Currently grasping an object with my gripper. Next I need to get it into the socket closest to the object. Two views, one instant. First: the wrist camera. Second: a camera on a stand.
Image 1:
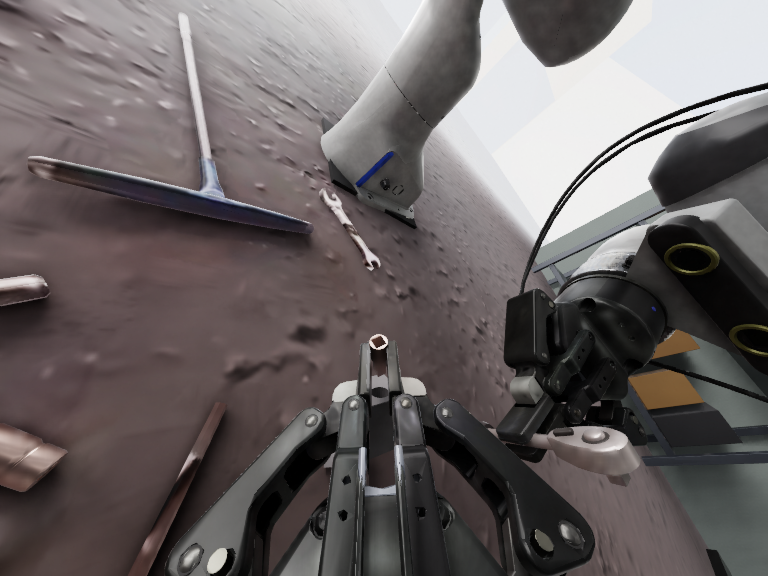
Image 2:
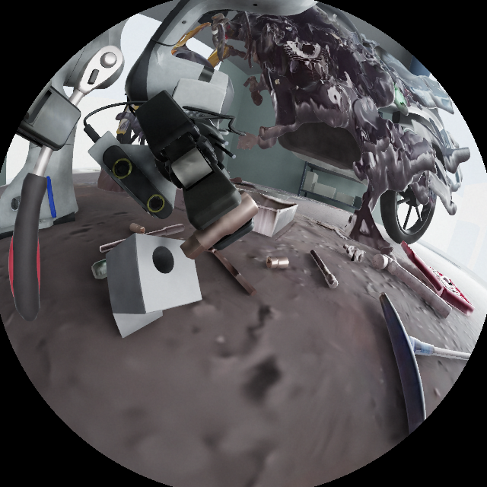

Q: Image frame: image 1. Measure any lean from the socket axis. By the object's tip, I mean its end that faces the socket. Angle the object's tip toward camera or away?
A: toward
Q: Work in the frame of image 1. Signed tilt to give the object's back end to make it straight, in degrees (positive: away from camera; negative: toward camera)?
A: +32°
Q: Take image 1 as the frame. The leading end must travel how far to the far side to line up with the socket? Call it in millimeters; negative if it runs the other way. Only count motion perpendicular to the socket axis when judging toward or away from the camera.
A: -0.6
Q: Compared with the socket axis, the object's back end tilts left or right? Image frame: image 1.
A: left
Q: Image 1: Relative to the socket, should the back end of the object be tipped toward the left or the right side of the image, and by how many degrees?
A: Toward the right side, 3 degrees
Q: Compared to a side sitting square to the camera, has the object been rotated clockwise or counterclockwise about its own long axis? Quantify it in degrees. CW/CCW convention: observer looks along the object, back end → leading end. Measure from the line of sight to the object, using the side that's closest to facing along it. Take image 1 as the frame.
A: 25 degrees counterclockwise
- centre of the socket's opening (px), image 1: (379, 392)
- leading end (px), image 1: (380, 371)
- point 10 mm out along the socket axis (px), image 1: (380, 378)
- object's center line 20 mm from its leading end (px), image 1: (379, 355)
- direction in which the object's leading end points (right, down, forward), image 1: [0.01, 0.76, 0.65]
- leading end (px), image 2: (186, 253)
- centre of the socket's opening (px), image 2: (163, 259)
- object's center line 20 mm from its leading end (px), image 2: (223, 222)
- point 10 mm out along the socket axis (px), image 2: (177, 254)
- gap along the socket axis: 14.9 mm
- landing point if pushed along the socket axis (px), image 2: (164, 261)
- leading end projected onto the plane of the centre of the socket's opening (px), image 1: (379, 391)
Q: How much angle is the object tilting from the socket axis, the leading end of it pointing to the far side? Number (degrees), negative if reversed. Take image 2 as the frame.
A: -26
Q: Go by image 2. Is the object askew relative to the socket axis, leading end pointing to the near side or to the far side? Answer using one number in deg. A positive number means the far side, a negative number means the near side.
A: -26
